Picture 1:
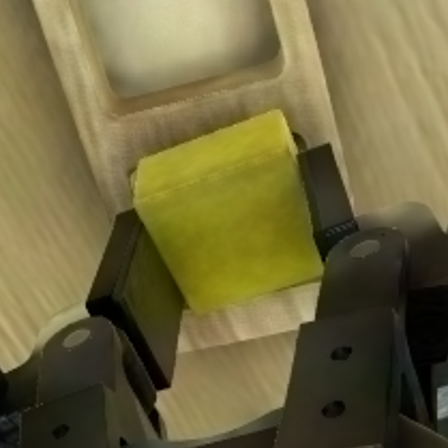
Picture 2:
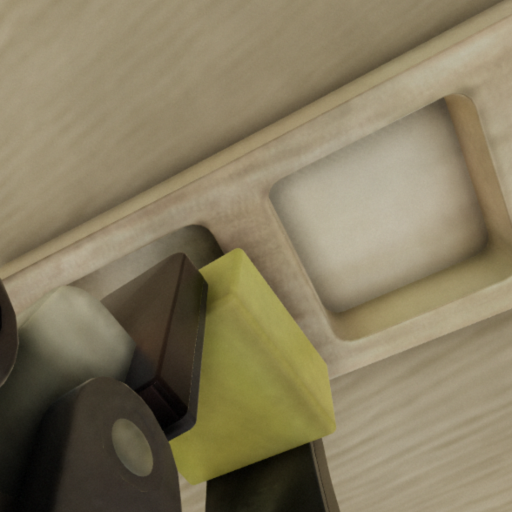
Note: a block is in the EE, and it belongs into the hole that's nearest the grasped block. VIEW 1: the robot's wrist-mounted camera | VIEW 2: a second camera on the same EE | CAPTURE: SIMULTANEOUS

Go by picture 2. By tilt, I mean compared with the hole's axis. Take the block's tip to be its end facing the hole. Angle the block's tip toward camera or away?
away
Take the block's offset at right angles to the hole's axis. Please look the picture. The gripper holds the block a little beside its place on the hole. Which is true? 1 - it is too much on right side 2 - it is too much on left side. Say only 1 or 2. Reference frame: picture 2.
1
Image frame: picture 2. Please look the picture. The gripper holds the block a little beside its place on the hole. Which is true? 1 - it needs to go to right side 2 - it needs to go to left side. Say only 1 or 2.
2
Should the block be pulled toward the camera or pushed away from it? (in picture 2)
pushed
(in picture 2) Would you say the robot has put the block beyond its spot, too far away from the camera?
No
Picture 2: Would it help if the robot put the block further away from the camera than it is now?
Yes
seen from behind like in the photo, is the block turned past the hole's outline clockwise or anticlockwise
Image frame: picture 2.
anticlockwise
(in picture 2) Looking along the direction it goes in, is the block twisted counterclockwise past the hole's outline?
Yes.
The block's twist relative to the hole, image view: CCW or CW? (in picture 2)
CCW
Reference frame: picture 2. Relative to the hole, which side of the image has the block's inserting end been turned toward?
Right
